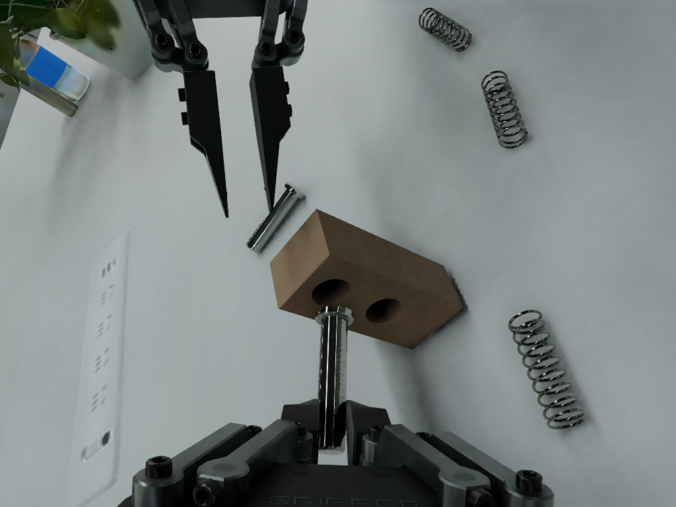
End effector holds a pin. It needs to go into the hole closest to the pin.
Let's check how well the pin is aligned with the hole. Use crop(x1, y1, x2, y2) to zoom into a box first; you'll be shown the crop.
crop(210, 220, 470, 480)
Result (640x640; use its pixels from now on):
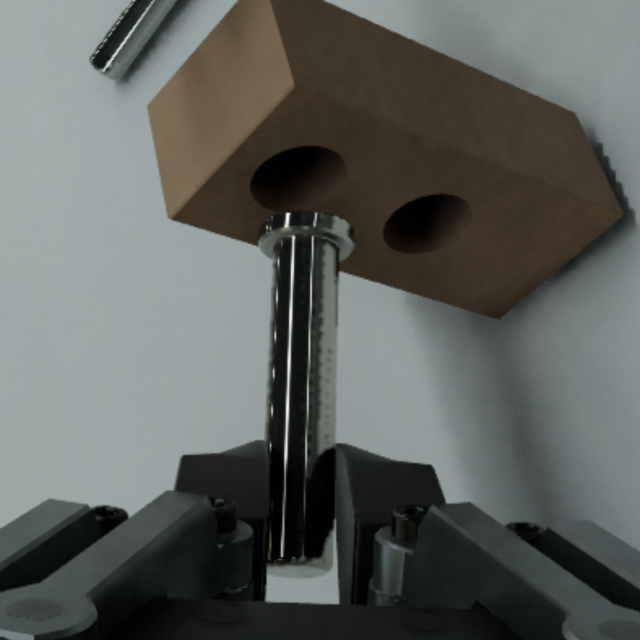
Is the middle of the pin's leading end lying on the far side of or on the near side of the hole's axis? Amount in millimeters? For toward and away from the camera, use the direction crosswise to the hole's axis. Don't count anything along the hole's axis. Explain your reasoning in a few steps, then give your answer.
Leading end at (306, 230), hole at (299, 179)
Gap along the axis ≈ 10.1 mm
Pushed straight in, it lands at (295, 187)
Its miss has a component of 6.1 px to the far side
Scale that way ≈ 3.45 px/mm
Offset = 6.1 / 3.45 = 1.8 mm
Final answer: Far side, 1.8 mm
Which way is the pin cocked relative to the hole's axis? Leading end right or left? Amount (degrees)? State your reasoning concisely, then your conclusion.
Leading end at (306, 230)
50 mm back along its center line: (297, 517)
If it were straight, that would be at (375, 483)
The difference has a component of 86.0 px left
At about 6.43 px/mm, that's 86.0 / 6.43 = 13.4 mm
Its tail end leans asin(13.4 / 50) = 16° that way, so its leading end points right
Final answer: Right, 16°
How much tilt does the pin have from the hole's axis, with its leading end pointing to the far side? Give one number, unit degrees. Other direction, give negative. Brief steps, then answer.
If it were straight, the pin would be seen about 53° from end-on
It's seen about 65° from end-on
Its tail end leans 65 - 53 = 12° to the far side, so its leading end points to the near side
Final answer: -12
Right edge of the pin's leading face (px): (354, 229)
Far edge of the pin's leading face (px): (314, 249)
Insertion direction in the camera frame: [-0.21, -0.70, 0.68]
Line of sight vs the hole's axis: 51°
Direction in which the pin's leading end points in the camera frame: [0.03, -0.86, 0.51]
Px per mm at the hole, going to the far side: 3.5
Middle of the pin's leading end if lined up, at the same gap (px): (310, 222)
